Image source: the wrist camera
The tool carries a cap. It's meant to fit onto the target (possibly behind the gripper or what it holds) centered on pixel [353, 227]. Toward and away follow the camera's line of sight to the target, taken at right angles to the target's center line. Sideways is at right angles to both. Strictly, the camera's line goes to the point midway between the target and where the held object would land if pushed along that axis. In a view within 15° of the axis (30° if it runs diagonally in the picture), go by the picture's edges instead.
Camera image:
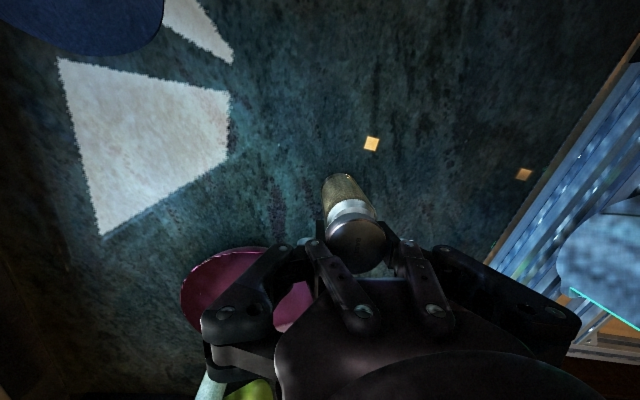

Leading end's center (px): (352, 239)
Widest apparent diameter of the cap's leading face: 58 px
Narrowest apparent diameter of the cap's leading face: 51 px
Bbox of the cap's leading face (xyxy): [323, 211, 380, 264]
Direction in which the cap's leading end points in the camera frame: [-0.07, -0.30, 0.95]
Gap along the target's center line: 8.5 mm
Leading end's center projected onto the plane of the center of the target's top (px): (350, 233)

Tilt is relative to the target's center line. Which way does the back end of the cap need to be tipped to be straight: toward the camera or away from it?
The back end needs to be tipped away from the camera.

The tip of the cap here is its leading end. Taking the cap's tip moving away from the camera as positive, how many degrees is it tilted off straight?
6°

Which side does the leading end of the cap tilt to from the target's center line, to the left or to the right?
Left

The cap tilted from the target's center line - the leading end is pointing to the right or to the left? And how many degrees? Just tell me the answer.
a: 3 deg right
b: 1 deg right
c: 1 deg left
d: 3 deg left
d

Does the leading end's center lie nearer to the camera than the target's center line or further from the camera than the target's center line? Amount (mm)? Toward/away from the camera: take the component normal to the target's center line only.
Further, 3.7 mm
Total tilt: 7 deg
